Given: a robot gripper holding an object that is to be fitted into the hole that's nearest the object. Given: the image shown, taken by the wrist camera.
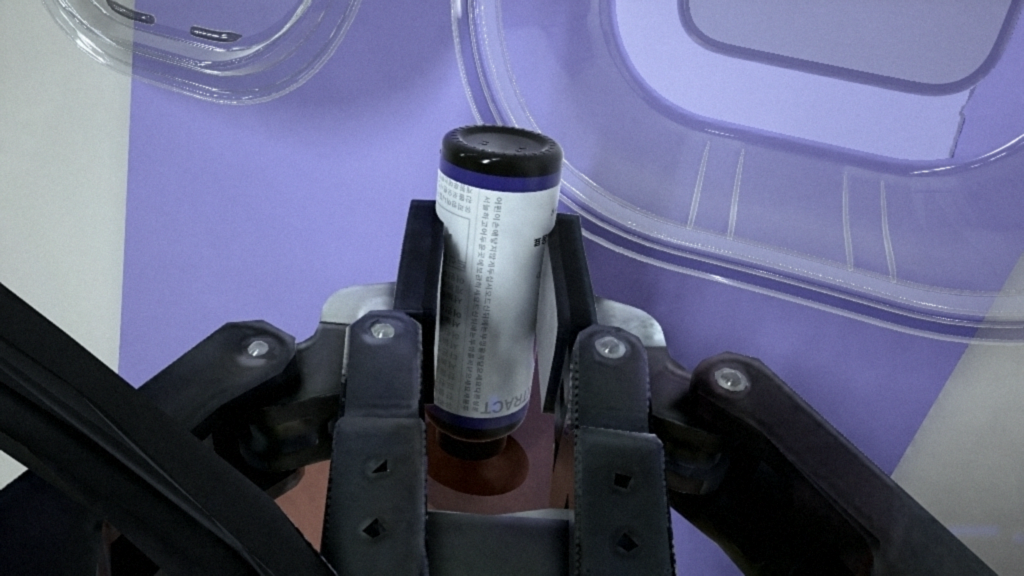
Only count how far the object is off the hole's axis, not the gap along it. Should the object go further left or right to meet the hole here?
right
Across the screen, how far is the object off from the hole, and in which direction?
1 mm to the left
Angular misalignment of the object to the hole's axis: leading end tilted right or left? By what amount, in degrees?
8° right
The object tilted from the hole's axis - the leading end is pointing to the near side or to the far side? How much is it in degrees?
1° to the far side
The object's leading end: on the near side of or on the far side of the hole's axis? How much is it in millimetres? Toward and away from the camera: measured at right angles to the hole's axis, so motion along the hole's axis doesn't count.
2 mm to the far side
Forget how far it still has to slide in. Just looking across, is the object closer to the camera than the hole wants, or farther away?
farther away
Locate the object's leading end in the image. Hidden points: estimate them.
(471, 438)
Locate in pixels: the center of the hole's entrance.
(471, 453)
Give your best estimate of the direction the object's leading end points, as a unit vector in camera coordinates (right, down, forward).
[-0.11, 0.89, 0.43]
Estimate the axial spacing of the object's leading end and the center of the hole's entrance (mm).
2
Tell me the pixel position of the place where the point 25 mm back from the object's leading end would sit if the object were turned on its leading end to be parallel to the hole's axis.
(498, 346)
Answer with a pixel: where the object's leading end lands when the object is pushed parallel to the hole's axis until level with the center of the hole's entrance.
(468, 446)
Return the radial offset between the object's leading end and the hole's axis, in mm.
3
